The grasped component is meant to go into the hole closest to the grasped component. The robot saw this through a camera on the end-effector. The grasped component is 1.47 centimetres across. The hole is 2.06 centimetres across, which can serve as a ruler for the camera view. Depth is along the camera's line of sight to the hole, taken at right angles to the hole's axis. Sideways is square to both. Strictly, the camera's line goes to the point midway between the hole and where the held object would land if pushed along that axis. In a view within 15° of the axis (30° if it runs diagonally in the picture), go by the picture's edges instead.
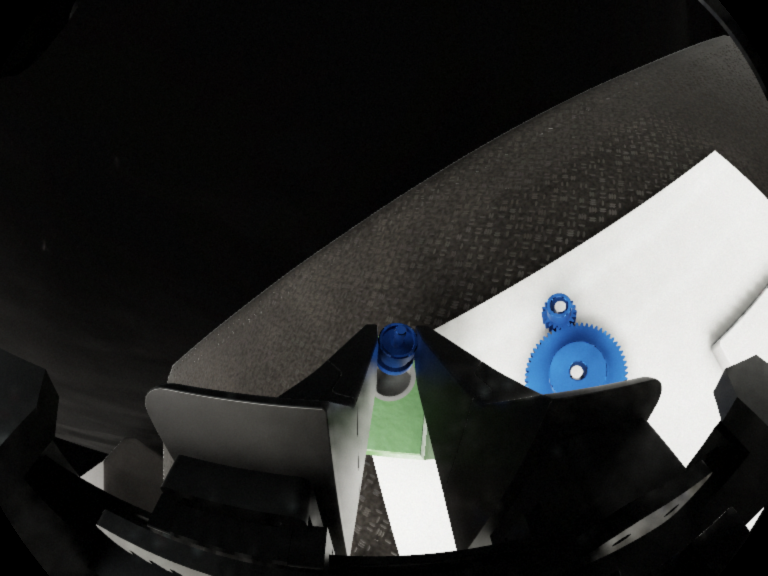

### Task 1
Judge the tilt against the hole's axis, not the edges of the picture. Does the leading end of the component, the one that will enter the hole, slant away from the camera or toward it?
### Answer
away
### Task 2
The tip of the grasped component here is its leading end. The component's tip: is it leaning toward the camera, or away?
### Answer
away
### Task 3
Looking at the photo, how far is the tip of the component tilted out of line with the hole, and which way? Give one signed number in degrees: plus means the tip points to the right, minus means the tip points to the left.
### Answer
-13°
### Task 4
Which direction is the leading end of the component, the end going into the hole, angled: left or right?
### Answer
left
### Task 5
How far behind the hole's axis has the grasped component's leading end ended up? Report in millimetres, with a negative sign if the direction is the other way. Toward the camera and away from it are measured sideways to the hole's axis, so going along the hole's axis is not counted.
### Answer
-11.1
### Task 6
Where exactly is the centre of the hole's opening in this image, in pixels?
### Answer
[390, 377]
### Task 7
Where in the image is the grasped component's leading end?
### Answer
[393, 357]
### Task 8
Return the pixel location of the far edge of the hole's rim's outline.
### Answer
[383, 361]
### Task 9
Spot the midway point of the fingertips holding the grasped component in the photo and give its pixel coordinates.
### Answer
[392, 338]
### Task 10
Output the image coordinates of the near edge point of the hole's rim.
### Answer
[398, 394]
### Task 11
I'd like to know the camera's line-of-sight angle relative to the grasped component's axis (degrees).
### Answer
24
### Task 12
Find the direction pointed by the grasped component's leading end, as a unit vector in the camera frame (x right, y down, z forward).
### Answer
[-0.07, 0.59, 0.81]
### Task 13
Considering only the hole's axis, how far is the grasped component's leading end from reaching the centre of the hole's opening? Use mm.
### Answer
41.7 mm
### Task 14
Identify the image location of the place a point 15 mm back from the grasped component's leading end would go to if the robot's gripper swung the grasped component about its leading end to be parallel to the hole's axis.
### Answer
[386, 339]
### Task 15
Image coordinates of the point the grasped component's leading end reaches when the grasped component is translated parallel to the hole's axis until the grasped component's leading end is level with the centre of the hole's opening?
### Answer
[407, 391]
